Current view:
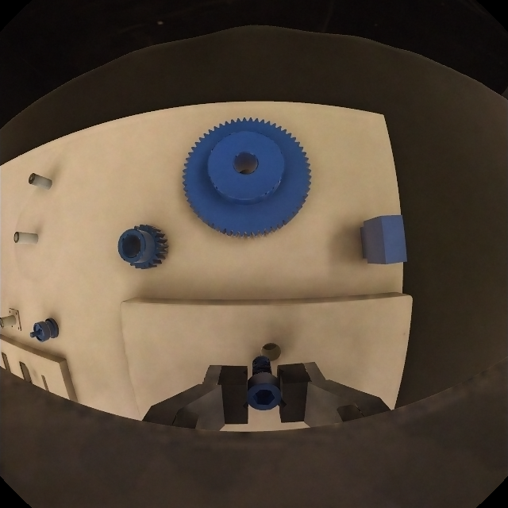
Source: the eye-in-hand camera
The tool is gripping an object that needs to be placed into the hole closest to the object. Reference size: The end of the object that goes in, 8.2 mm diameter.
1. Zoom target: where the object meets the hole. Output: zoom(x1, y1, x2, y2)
zoom(220, 320, 320, 420)
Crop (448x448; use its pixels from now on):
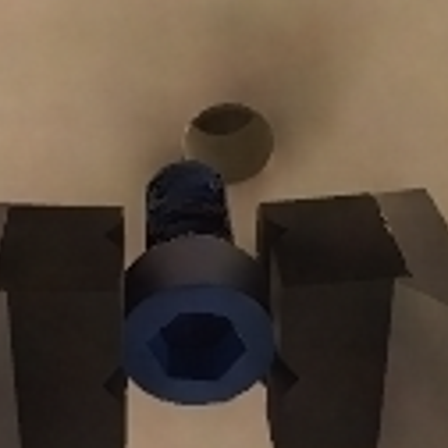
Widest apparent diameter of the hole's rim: 88 px
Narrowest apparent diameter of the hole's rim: 78 px

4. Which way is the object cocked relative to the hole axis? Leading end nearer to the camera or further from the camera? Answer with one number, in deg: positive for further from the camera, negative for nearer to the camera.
-1

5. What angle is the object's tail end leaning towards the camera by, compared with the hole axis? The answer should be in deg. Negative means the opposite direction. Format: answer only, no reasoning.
-1

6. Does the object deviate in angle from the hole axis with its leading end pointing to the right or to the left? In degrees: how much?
0°
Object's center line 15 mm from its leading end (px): (190, 266)
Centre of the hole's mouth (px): (228, 145)
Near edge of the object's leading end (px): (181, 158)
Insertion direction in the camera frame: [0.00, 0.01, 1.00]

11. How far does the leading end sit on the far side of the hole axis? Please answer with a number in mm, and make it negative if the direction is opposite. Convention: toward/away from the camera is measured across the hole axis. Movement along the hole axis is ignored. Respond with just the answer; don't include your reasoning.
4.2

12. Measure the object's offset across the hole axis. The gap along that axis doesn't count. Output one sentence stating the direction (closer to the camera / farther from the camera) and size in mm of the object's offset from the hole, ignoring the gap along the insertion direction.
The object is 4.2 mm farther from the camera.
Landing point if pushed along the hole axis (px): (185, 186)
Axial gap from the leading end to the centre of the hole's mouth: 1.7 mm
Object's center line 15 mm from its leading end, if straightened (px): (190, 264)
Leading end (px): (185, 193)
